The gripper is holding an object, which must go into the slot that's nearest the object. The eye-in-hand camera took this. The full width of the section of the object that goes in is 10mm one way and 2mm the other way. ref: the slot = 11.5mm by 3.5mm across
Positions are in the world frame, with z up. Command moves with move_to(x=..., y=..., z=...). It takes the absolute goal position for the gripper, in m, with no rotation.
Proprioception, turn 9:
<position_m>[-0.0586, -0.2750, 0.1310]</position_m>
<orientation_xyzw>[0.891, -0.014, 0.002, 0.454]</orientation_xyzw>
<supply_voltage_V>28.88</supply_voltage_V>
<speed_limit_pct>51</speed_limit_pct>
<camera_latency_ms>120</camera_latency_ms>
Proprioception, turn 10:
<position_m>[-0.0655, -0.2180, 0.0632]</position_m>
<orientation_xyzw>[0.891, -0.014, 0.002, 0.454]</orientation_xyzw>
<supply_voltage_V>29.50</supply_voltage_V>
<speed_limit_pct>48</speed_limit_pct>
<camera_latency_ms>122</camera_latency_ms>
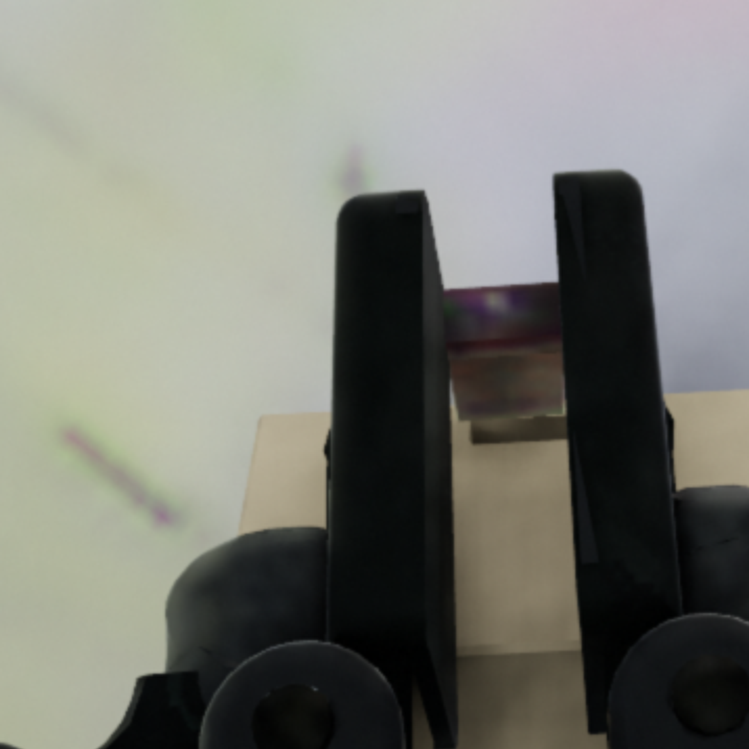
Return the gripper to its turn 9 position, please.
move_to(x=-0.0586, y=-0.2750, z=0.1310)
